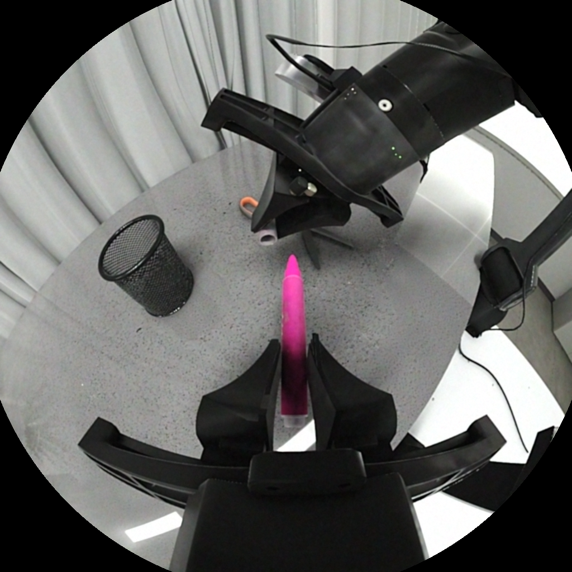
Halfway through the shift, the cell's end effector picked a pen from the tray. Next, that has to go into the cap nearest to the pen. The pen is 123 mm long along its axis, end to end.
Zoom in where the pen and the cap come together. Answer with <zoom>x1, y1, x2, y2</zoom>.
<zoom>230, 210, 330, 310</zoom>
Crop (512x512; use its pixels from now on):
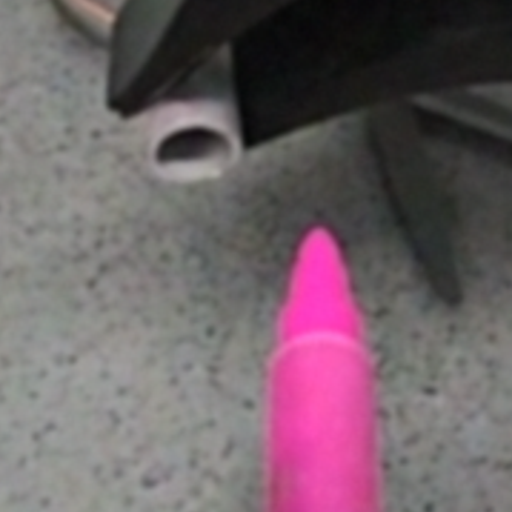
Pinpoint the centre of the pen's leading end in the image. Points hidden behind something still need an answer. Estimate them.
[318, 232]
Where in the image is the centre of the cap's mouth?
[193, 152]
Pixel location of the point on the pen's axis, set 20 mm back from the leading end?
[320, 335]
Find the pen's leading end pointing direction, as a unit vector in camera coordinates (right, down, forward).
[0.00, -0.83, 0.56]
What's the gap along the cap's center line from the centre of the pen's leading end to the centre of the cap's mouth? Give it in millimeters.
15.0 mm
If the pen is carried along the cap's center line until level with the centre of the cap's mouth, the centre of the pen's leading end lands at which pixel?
[306, 159]
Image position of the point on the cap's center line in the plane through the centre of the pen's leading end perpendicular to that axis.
[200, 227]
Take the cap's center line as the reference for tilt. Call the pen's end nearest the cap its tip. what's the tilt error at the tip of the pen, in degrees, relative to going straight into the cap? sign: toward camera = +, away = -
-6°
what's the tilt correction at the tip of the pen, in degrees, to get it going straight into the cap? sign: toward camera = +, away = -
+6°
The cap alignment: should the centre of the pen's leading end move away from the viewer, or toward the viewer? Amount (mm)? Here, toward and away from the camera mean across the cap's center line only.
5.5 mm toward
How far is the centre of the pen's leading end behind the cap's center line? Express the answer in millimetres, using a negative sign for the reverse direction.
5.5
